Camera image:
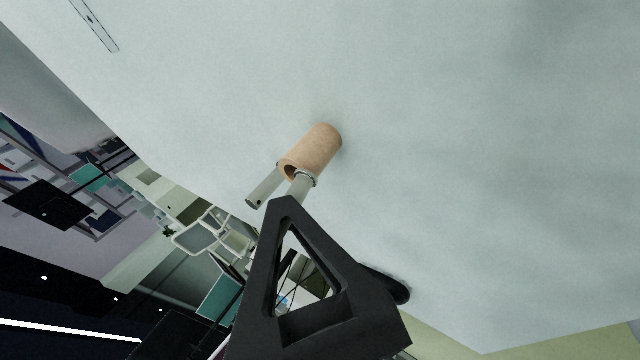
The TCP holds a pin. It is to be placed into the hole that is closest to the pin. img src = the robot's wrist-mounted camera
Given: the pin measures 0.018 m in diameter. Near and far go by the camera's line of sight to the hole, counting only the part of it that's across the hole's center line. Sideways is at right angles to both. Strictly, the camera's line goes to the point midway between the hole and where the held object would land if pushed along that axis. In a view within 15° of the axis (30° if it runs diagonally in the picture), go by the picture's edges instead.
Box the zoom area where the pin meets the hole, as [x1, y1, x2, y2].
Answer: [270, 120, 380, 230]
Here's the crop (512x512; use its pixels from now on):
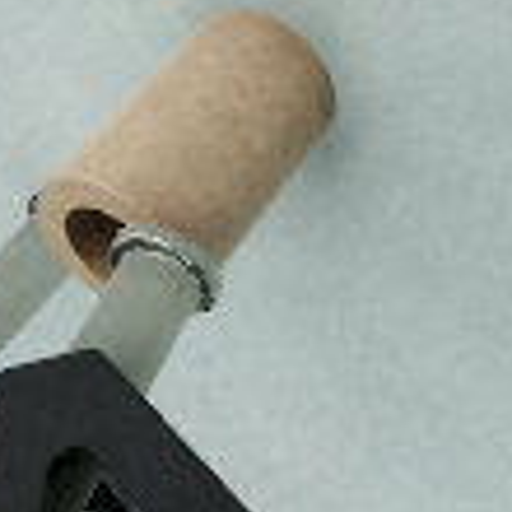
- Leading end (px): (170, 263)
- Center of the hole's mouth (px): (112, 253)
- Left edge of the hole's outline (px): (66, 214)
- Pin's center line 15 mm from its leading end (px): (124, 343)
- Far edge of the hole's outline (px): (95, 274)
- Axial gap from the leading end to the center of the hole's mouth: 6 mm
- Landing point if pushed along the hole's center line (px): (190, 238)

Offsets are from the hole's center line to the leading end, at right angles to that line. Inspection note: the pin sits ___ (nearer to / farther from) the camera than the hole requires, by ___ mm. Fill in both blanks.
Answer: Nearer to, 20 mm

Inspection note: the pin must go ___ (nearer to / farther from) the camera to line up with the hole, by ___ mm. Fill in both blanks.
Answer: Farther from, 20 mm

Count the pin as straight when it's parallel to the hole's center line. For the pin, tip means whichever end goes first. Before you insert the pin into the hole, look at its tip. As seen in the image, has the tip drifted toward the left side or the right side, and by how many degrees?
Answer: The left side, 8 degrees

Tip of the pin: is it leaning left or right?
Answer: Left.

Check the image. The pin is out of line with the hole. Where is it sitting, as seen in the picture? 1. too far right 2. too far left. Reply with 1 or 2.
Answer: 1

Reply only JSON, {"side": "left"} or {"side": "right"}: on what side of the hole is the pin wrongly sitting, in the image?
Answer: {"side": "right"}
